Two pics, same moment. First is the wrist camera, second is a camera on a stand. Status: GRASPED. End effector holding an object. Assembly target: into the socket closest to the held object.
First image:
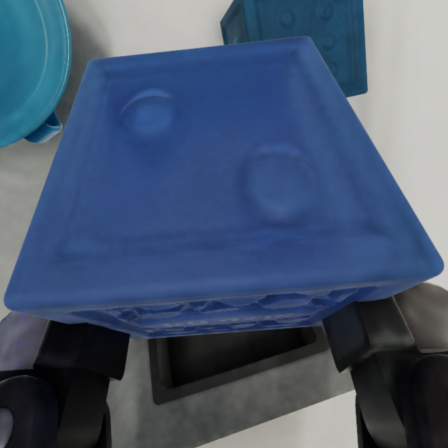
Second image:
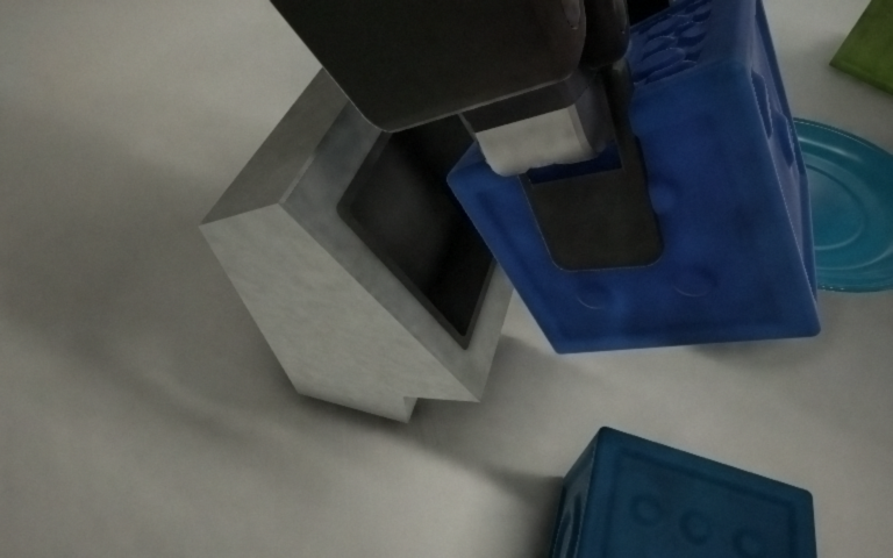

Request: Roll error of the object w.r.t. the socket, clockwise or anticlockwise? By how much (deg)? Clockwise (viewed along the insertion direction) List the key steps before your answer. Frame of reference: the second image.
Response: Across its leading end, its midline runs from (488, 118) to (582, 286)
Matched to the socket, that would run from (481, 130) to (585, 273)
So it's rolled about 11° clockwise
Final answer: 11° clockwise

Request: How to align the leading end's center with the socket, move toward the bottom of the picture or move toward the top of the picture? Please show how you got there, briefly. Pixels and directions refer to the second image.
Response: Leading end at (539, 210), socket at (446, 209)
Gap along the axis ≈ 28.9 mm
Pushed straight in, it lands at (449, 226)
Its miss has a component of 17.5 px toward the bottom of the picture
Scale that way ≈ 3.46 px/mm
Offset = 17.5 / 3.46 = 5.1 mm
Final answer: up

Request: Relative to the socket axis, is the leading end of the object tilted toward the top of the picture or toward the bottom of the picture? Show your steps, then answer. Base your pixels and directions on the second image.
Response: Leading end at (539, 210)
50 mm back along its center line: (764, 148)
If it were straight, that would be at (769, 168)
The difference has a component of 21.3 px toward the top of the picture
At about 5.15 px/mm, that's 21.3 / 5.15 = 4.1 mm
Its tail end leans asin(4.1 / 50) = 5° that way, so its leading end points toward the bottom of the picture
Final answer: down

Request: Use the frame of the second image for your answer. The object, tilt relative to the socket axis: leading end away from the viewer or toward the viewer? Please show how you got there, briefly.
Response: If it were straight, the object would be seen about 65° from end-on
It's seen about 62° from end-on
Its tail end leans 65 - 62 = 3° toward the viewer, so its leading end points away from the viewer
Final answer: away

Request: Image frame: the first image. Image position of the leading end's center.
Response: (219, 238)

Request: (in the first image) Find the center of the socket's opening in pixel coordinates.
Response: (219, 283)

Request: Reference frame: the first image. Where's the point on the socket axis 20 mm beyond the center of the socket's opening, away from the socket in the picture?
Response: (215, 262)

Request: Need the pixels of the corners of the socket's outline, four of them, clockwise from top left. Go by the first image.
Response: (146, 241), (257, 209), (318, 340), (161, 394)

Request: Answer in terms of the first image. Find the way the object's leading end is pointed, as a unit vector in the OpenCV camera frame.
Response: [0.08, 0.61, 0.79]

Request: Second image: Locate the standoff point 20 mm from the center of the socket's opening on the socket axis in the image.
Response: (506, 196)

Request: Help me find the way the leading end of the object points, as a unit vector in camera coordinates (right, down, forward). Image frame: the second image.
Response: [-0.75, 0.15, 0.65]

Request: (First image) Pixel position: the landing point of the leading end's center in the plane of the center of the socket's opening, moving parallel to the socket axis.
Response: (224, 271)
